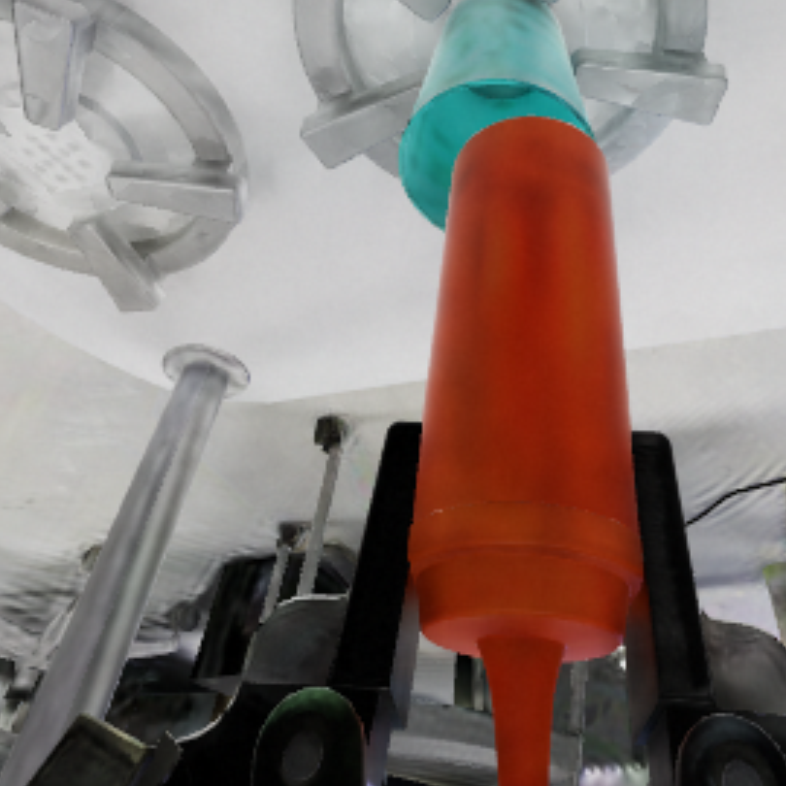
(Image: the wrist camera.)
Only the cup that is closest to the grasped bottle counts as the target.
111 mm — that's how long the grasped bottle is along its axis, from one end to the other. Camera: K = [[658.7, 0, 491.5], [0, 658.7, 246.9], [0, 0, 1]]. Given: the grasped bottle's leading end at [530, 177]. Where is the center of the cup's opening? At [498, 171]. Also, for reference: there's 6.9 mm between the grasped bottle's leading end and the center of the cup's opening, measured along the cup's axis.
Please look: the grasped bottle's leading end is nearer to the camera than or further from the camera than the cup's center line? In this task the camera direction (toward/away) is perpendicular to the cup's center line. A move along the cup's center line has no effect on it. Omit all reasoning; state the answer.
Nearer
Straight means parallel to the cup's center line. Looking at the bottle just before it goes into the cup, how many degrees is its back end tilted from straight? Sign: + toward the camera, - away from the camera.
-4°
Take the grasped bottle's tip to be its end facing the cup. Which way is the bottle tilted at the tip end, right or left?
Right
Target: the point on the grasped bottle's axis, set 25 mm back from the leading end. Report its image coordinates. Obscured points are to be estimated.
[528, 256]
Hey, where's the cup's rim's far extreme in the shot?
[499, 242]
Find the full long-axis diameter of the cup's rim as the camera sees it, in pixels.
191
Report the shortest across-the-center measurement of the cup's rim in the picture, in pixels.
156
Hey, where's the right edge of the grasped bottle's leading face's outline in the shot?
[608, 179]
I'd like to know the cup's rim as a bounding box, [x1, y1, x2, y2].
[403, 85, 593, 241]
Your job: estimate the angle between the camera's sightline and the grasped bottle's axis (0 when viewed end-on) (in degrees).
40
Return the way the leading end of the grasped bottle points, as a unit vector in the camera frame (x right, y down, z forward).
[0.05, -0.72, 0.69]
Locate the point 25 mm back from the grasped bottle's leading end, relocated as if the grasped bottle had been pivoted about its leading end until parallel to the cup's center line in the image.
[532, 251]
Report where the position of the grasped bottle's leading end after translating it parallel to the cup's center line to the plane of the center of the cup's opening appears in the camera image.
[530, 160]
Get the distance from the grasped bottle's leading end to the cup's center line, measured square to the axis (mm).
8.2
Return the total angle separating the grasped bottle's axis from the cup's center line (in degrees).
4
